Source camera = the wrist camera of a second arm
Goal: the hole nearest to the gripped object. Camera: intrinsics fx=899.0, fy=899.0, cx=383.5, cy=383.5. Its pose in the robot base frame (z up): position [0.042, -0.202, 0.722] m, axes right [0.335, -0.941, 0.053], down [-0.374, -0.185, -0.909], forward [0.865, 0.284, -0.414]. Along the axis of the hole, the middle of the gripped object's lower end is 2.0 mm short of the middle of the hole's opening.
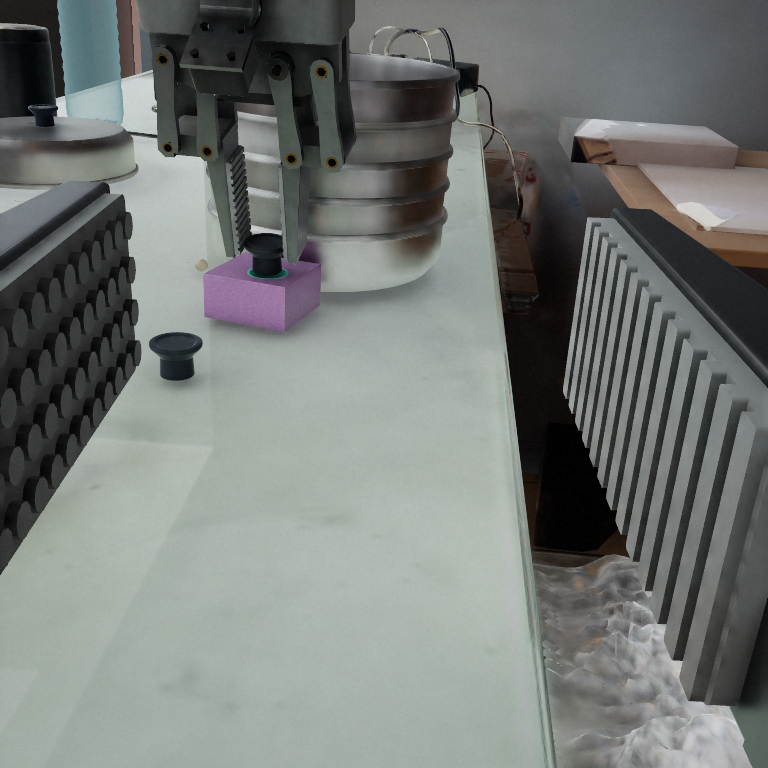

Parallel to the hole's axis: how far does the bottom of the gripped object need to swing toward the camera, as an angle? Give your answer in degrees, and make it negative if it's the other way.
8
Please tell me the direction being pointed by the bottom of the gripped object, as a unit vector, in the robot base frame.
[0.13, 0.03, -0.99]
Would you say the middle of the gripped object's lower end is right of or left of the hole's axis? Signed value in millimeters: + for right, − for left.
-0.5
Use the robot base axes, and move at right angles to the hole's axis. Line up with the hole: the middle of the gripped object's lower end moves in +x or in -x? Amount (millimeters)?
+x, 1.6 mm
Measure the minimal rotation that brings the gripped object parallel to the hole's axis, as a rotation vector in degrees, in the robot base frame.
[-2, 8, 0]
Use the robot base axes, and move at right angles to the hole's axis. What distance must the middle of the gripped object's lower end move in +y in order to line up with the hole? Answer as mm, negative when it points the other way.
0.3
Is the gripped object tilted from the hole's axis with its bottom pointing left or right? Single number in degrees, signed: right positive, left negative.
2
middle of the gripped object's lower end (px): x=267, y=270
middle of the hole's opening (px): x=268, y=272
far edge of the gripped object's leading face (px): x=267, y=263
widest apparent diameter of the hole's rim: 37 px
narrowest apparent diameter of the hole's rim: 11 px
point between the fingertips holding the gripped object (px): x=266, y=244
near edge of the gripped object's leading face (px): x=267, y=276
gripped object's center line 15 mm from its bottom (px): x=266, y=244
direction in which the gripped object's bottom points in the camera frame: [-0.04, 0.85, 0.53]
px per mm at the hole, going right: 1.8
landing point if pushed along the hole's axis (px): x=267, y=273
